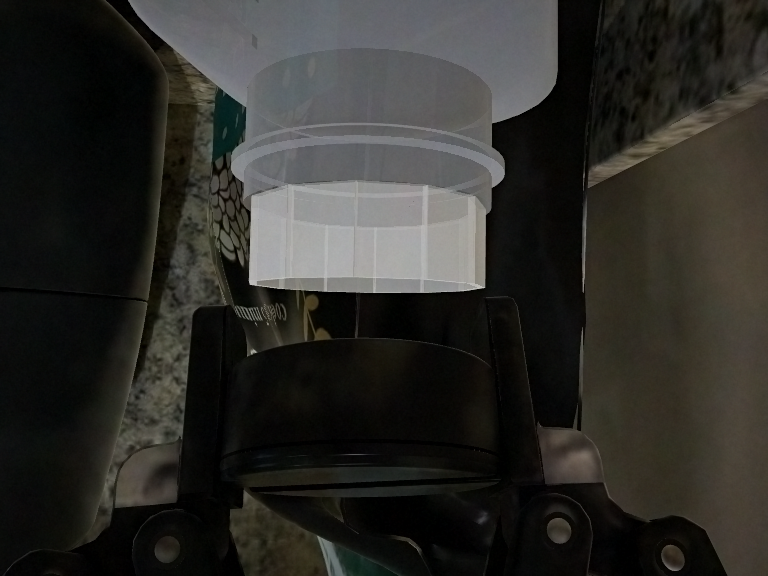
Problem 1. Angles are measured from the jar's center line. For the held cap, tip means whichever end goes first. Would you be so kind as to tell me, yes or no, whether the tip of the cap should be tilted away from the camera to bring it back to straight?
No
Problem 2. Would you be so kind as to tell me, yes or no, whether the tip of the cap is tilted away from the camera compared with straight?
Yes
